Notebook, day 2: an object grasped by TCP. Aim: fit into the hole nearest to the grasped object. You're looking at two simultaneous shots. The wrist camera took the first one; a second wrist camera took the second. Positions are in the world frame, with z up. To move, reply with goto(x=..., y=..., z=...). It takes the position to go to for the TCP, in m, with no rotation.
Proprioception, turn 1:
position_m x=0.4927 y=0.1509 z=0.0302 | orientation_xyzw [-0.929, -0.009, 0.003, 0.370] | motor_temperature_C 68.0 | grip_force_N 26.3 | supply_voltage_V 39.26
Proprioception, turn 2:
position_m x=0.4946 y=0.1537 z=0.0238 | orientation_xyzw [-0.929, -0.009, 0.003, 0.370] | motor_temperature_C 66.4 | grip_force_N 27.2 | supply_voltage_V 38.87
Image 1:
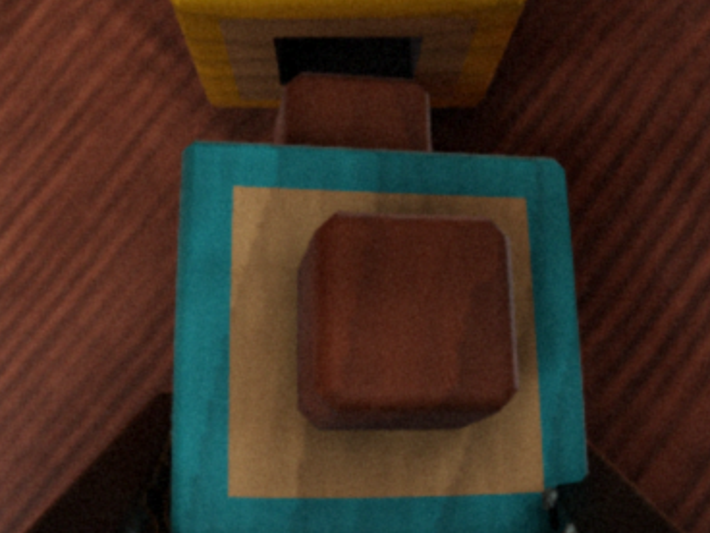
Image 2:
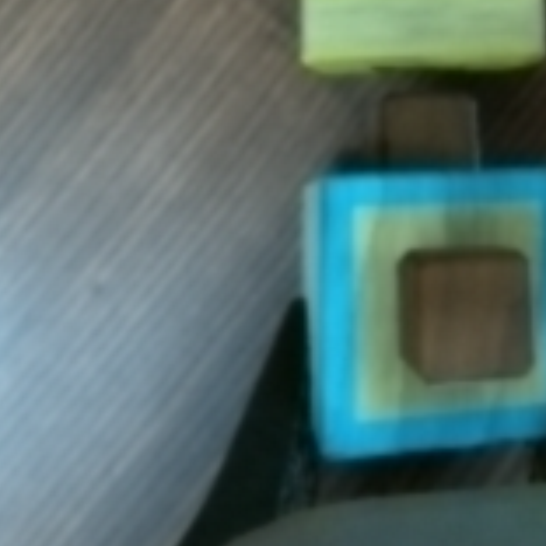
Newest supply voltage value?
38.87 V

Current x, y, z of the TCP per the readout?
x=0.4946 y=0.1537 z=0.0238
